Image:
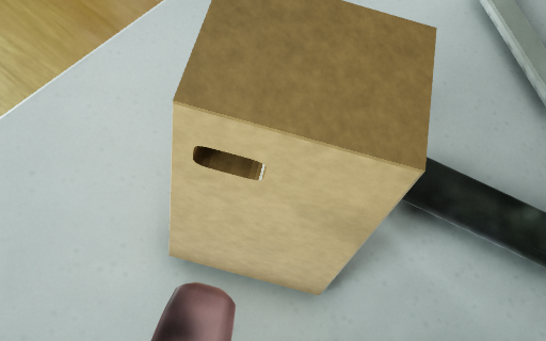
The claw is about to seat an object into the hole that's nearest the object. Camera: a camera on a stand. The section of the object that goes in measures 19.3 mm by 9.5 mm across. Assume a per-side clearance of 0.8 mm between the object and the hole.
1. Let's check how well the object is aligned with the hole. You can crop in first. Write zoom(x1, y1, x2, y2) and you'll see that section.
zoom(110, 61, 390, 341)
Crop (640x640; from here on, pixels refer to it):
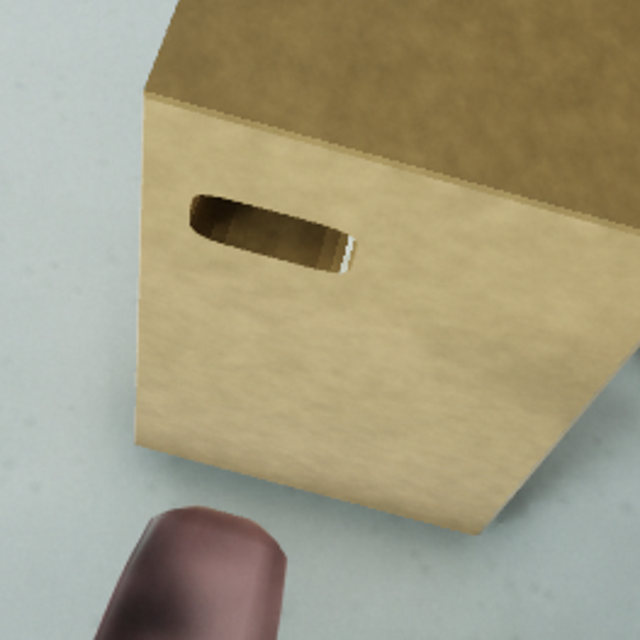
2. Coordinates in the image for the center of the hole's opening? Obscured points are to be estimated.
[272, 235]
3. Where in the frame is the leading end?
[223, 519]
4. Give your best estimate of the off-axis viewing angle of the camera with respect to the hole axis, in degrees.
59.8°
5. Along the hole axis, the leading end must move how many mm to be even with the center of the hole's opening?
34.2 mm
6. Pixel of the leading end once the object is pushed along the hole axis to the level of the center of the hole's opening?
[296, 262]
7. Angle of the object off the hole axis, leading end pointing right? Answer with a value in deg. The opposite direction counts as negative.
0.2
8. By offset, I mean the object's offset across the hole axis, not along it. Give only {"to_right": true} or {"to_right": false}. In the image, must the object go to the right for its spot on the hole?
{"to_right": false}
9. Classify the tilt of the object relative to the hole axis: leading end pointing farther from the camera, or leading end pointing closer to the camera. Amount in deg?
Farther, 0.4°
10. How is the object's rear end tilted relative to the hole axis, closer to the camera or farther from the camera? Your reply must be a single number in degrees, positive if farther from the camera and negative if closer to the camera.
-0.4
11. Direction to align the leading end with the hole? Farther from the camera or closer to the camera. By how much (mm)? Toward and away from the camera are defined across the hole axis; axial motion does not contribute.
Closer, 5.0 mm
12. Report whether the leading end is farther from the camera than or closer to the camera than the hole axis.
Farther
